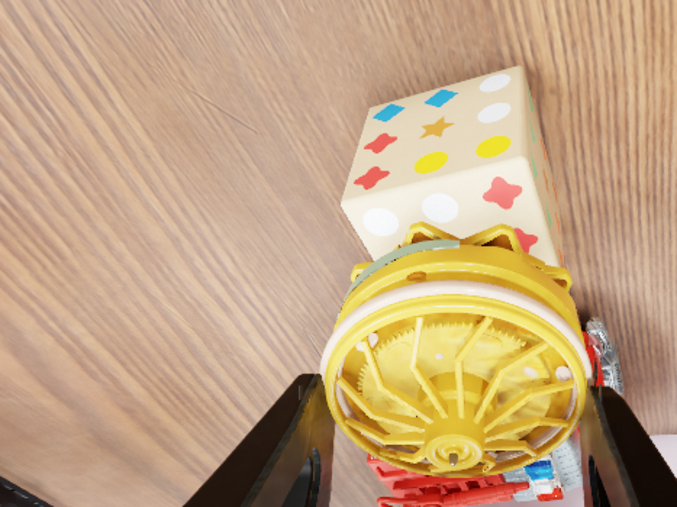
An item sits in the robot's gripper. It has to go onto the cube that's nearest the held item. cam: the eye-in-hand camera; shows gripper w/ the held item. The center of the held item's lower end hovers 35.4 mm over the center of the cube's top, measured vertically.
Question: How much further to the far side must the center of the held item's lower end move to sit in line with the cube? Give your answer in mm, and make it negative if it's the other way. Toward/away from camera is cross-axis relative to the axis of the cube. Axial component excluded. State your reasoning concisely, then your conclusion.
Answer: Leading end at (462, 315), cube at (462, 255)
Gap along the axis ≈ 35.4 mm
Pushed straight on, it lands at (468, 214)
Its miss has a component of 40.7 px to the near side
Scale that way ≈ 2.92 px/mm
Offset = 40.7 / 2.92 = 13.9 mm
So: 13.9

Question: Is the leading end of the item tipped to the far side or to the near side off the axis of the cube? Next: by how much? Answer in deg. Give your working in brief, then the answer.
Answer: If it were straight, the item would be seen about 47° from end-on
It's seen about 41° from end-on
Its tail end leans 47 - 41 = 6° to the near side, so its leading end points to the far side
So: Far side, 6°

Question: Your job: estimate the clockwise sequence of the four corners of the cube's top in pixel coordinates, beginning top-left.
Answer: (338, 205), (526, 157), (569, 297), (413, 329)
